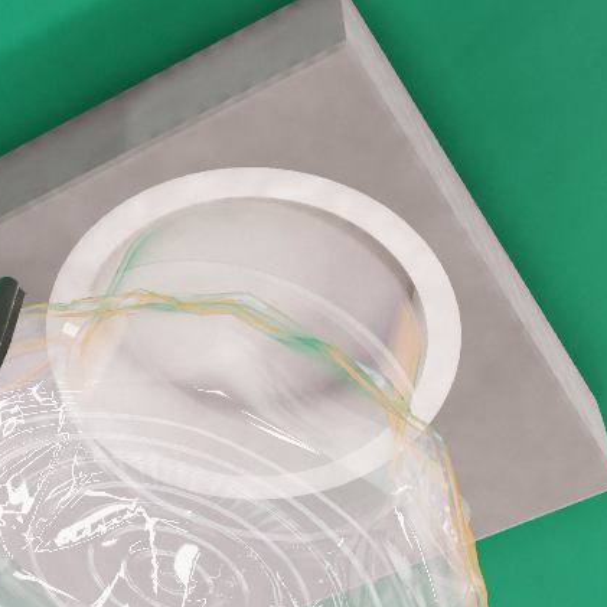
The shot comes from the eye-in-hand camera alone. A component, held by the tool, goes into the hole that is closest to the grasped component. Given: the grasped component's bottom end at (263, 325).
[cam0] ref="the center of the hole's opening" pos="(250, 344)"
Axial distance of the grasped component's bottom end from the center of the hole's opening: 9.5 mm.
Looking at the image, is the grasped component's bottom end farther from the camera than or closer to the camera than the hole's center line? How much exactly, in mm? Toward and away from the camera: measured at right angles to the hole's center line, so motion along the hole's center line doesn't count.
closer, 11 mm
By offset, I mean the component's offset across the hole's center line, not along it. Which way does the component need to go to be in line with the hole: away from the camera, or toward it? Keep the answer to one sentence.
It needs to go away from the camera.
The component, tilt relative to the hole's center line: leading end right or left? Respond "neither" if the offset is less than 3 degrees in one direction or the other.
right
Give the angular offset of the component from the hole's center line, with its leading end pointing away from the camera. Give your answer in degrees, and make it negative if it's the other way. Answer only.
-7
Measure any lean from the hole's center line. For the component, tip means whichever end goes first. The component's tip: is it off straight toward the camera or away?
Toward, by 7°.
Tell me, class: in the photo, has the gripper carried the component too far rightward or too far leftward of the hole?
It has carried it too far rightward.
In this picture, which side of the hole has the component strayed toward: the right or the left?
It has strayed toward the right.
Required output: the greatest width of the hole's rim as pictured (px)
350 px
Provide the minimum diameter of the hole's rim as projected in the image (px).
279 px
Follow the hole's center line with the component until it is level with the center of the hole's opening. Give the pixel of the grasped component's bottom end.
(262, 282)
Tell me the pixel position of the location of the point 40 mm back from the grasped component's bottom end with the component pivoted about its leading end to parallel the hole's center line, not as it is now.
(268, 553)
